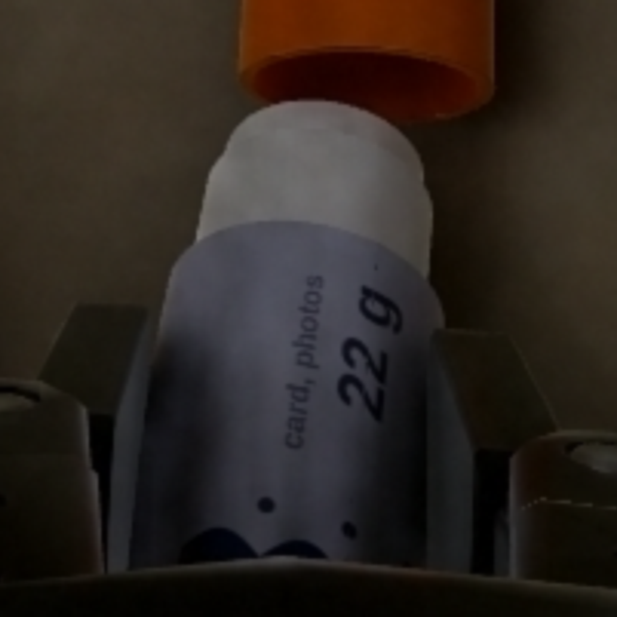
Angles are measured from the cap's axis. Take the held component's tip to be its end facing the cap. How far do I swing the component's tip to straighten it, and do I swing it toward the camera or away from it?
27°, toward the camera
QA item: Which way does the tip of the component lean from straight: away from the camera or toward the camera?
The tip leans 27° away from the camera.
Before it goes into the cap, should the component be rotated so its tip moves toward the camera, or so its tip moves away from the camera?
It should be rotated so its tip moves toward the camera.
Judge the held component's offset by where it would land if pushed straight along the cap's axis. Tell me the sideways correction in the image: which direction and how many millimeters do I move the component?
Right, 4 mm
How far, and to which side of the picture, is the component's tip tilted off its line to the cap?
4° to the right
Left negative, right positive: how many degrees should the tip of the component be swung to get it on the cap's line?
-4°
